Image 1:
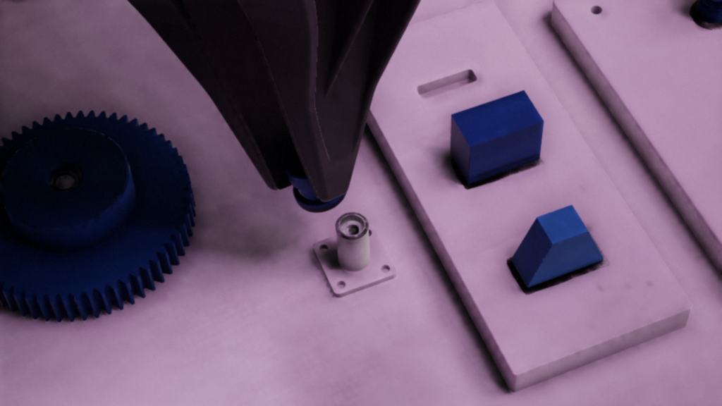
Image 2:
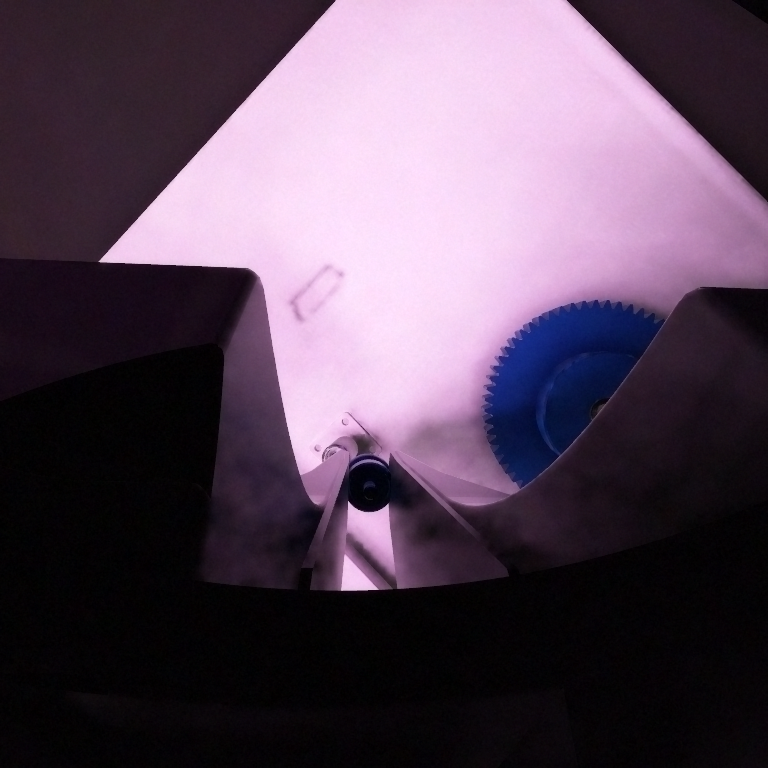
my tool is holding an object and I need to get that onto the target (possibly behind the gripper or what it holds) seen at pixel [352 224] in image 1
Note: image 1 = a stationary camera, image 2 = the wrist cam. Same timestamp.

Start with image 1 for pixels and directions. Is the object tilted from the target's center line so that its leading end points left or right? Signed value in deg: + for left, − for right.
-11
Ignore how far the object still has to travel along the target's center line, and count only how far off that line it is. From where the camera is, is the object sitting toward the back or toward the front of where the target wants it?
back
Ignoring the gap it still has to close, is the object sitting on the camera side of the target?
No
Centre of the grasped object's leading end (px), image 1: [321, 191]
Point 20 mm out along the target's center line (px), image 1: [348, 176]
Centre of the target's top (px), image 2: [335, 458]
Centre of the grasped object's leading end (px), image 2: [367, 477]
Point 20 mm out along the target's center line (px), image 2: [319, 475]
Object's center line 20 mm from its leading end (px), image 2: [370, 491]
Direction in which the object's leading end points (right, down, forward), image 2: [-0.07, 0.02, 1.00]
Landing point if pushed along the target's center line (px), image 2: [369, 474]
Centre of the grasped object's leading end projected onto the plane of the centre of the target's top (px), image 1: [322, 201]
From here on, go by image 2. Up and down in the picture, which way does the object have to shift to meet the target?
Up
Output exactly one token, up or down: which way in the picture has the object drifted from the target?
down
